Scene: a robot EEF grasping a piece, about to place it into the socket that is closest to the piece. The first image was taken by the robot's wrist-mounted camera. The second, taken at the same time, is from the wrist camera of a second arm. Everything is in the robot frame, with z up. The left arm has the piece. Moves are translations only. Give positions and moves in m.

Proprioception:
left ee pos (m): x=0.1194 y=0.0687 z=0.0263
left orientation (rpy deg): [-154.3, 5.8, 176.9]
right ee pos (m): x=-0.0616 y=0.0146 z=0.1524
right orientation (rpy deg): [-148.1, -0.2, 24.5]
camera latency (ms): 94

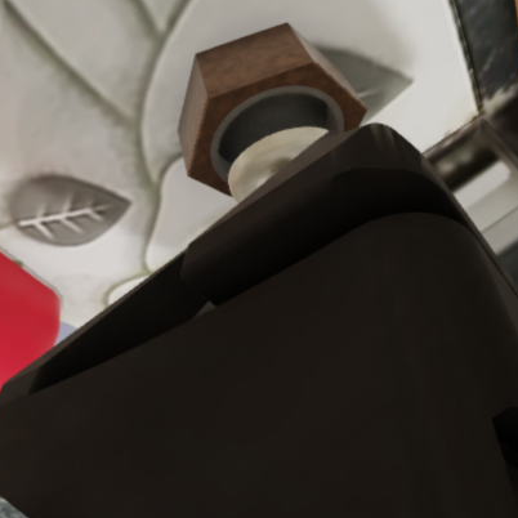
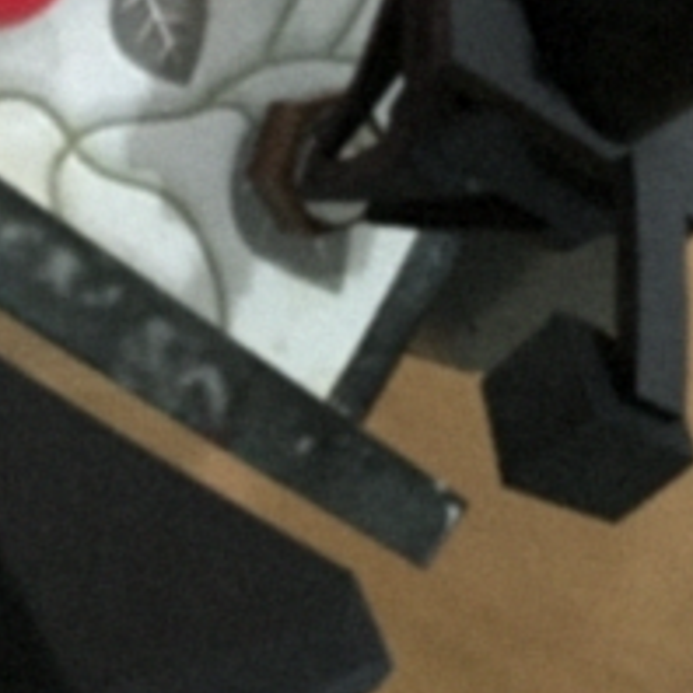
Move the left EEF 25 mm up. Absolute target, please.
x=0.1194 y=0.0687 z=0.0513
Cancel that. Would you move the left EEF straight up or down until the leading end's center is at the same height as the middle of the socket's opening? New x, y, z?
x=0.1194 y=0.0687 z=0.0220
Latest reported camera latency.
94 ms
